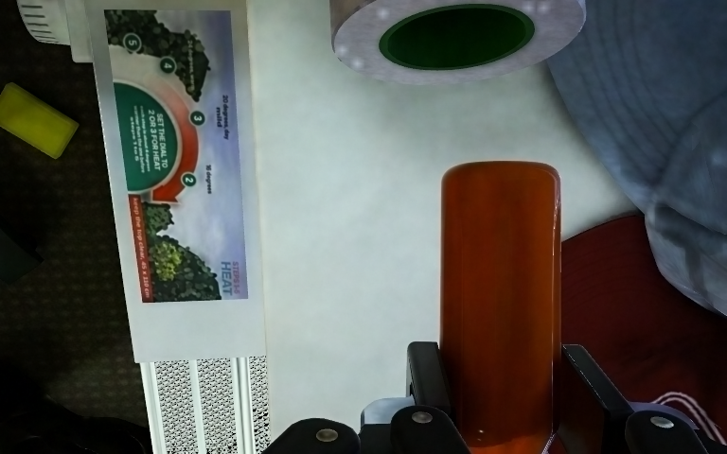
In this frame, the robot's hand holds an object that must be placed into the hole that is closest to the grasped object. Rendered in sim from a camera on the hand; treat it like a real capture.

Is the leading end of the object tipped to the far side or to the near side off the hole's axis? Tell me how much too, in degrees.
7° to the near side
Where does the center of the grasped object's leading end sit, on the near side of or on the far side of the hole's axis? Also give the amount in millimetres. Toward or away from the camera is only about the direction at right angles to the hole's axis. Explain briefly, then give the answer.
Leading end at x=499, y=165, hole at x=455, y=41
Gap along the axis ≈ 32.5 mm
Pushed straight in, it lands at x=490, y=42
Its miss has a component of 5.6 px to the far side
Scale that way ≈ 1.6 px/mm
Offset = 5.6 / 1.6 = 3.5 mm
Answer: 3.5 mm to the far side
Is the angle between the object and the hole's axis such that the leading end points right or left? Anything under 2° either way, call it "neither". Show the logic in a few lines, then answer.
Leading end at x=499, y=165
50 mm back along its center line: x=498, y=364
If it were straight, that would be at x=516, y=367
The difference has a component of 16.8 px left
At about 4.16 px/mm, that's 16.8 / 4.16 = 4.0 mm
Its rear end leans asin(4.0 / 50) = 5° that way, so its leading end points right
Answer: Right
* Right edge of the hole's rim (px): x=526, y=31
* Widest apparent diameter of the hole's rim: 140 px
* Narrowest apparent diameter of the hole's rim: 57 px
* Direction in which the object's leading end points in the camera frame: [0.01, -1.00, 0.00]
